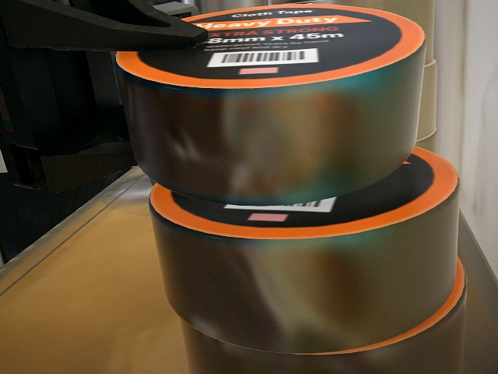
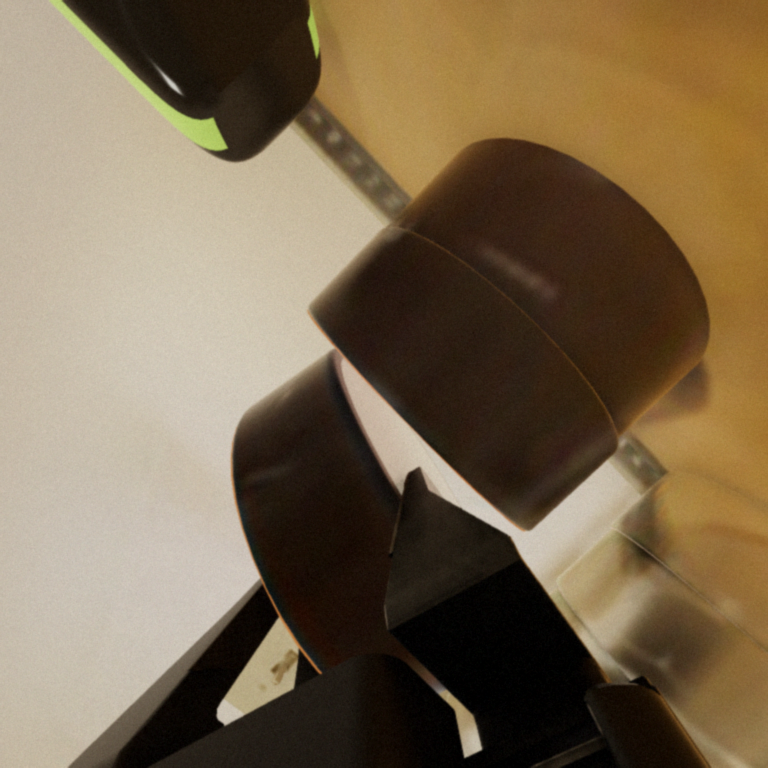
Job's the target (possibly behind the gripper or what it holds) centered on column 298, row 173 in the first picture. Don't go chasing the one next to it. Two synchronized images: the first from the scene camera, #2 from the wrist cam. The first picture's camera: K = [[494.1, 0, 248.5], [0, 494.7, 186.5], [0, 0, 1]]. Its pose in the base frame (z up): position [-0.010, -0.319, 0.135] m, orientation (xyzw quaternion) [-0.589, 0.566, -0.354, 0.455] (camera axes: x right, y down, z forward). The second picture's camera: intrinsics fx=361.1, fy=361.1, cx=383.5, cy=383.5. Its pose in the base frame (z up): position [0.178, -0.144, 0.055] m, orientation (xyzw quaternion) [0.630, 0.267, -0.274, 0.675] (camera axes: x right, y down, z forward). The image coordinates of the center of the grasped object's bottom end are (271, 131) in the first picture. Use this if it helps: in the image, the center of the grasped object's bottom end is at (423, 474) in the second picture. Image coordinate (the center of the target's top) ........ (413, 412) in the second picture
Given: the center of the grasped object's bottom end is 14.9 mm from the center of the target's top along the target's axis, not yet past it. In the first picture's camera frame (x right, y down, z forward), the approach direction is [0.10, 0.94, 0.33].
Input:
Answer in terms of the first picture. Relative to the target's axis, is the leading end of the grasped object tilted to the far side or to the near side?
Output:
far side
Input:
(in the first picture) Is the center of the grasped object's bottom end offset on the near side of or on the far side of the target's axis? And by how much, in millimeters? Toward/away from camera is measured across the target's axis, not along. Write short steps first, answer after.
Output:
The first picture: leading end at (271, 131), target at (298, 173)
The second picture: leading end at (423, 474), target at (413, 412)
Let g be the gap along the axis, d the offset away from the first picture's camera, and s the offset to the right in the first picture
s ≈ -10.5 mm
In the first picture it looks 20.9 mm out along the axis: 0.95 g + 0.32 d + 0.01 s = 20.9
In the second picture it looks 22.1 mm across the axis (down is positive): 1.0 d - 0.07 s = 22.1
Solving: g = 14.9 mm, d = 21.4 mm
=> far side, 21.4 mm
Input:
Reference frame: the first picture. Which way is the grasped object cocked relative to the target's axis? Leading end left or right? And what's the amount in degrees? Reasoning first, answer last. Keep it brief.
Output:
Leading end at (271, 131)
30 mm back along its center line: (268, 69)
If it were straight, that would be at (266, 67)
The difference has a component of 1.8 px right
At about 2.22 px/mm, that's 1.8 / 2.22 = 0.8 mm
Its tail end leans asin(0.8 / 30) = 2° that way, so its leading end points left
=> left, 2°
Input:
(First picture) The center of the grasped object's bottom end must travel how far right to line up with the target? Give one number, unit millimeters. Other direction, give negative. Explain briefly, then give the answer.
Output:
Leading end at (271, 131), target at (298, 173)
Gap along the axis ≈ 14.9 mm
Pushed straight on, it lands at (274, 161)
Its miss has a component of 22.7 px left
Scale that way ≈ 2.15 px/mm
Offset = 22.7 / 2.15 = 10.6 mm
=> 10.6
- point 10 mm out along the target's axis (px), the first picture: (296, 151)
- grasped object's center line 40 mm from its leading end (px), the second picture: (348, 522)
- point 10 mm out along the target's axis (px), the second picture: (398, 427)
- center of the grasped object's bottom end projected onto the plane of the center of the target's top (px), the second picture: (448, 450)
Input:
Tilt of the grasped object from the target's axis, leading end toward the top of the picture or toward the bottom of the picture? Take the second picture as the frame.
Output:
down
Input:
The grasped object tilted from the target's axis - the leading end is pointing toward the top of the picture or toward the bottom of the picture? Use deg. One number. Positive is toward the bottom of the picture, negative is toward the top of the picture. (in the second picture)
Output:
11
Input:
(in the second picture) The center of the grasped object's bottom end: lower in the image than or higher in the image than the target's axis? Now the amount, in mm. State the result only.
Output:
lower, 22.6 mm
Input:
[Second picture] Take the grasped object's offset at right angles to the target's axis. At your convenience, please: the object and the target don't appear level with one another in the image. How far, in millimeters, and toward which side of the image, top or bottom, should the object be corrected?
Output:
Toward the top, 22.6 mm
